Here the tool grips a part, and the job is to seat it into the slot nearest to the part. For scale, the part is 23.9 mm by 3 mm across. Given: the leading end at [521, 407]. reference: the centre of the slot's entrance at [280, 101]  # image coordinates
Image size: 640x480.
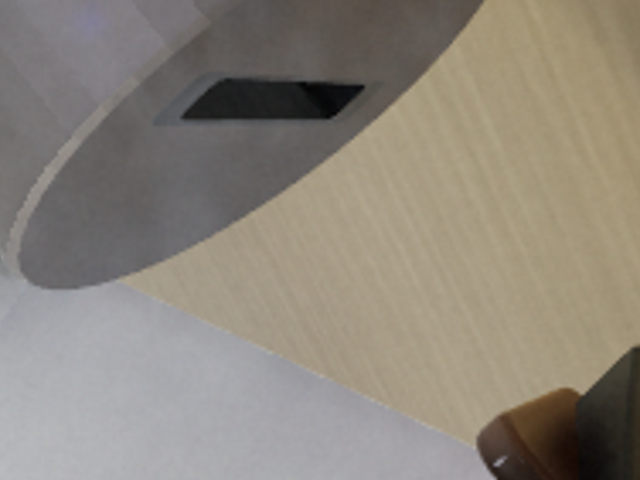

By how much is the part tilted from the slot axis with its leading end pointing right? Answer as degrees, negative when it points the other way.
-1

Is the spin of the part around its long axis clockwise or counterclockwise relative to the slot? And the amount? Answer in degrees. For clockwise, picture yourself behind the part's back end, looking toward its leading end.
Clockwise, 4°

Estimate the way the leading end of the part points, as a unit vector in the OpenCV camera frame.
[-0.65, -0.75, 0.09]

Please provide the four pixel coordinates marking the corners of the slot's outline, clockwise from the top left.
[175, 120], [219, 78], [368, 84], [331, 120]

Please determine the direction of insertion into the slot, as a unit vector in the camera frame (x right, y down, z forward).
[-0.64, -0.76, 0.09]

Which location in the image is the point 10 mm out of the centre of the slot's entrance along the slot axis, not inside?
[363, 203]

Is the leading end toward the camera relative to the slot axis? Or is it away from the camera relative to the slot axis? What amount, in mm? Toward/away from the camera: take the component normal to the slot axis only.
Toward, 5 mm

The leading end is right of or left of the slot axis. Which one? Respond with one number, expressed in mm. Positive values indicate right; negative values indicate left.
-1

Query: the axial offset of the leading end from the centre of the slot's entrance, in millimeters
30 mm

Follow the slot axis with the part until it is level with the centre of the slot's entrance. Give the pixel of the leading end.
[261, 89]
